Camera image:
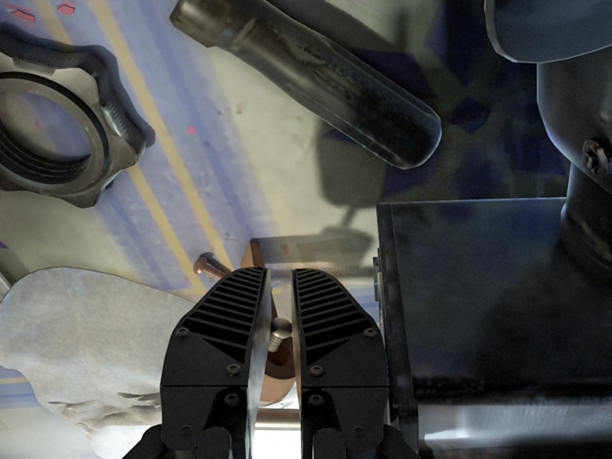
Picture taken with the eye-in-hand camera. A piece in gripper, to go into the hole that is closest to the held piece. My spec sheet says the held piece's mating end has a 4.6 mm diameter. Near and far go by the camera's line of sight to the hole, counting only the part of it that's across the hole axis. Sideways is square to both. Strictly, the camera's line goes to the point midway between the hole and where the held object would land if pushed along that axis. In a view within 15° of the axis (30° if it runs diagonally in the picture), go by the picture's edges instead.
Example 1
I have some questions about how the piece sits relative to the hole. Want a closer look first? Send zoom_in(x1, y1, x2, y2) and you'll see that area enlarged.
zoom_in(230, 290, 330, 390)
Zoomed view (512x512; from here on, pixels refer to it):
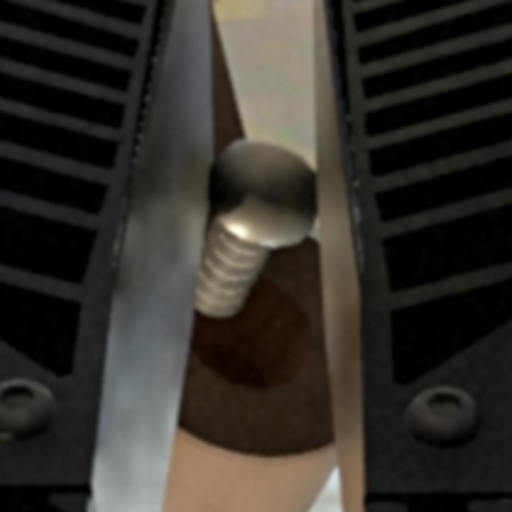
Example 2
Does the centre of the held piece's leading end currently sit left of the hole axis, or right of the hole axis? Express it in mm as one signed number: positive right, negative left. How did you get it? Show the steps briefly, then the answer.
Leading end at (205, 307), hole at (248, 329)
Gap along the axis ≈ 2.1 mm
Pushed straight in, it lands at (196, 323)
Its miss has a component of 48.3 px left
Scale that way ≈ 13.99 px/mm
Offset = 48.3 / 13.99 = 3.5 mm
Answer: -3.5
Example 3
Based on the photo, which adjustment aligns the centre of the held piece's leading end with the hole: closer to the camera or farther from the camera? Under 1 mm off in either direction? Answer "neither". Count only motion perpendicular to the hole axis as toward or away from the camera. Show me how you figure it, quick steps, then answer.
Leading end at (205, 307), hole at (248, 329)
Gap along the axis ≈ 2.1 mm
Pushed straight in, it lands at (196, 323)
Its miss has a component of 20.6 px closer to the camera
Scale that way ≈ 11.29 px/mm
Offset = 20.6 / 11.29 = 1.8 mm
Answer: Farther
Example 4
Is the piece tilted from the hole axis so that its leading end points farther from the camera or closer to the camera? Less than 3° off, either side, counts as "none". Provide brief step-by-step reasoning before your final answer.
Leading end at (205, 307)
10 mm back along its center line: (250, 219)
If it were straight, that would be at (248, 227)
The difference has a component of 7.9 px farther from the camera
At about 11.36 px/mm, that's 7.9 / 11.36 = 0.7 mm
Its rear end leans asin(0.7 / 10) = 4° that way, so its leading end points closer to the camera
Answer: Closer
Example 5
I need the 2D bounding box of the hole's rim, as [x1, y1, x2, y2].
[182, 270, 313, 389]
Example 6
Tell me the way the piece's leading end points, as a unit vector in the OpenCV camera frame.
[-0.35, 0.72, 0.60]
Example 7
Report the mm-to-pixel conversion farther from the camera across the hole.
11.2
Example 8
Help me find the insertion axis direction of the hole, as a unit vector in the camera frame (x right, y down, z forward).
[-0.33, 0.68, 0.65]
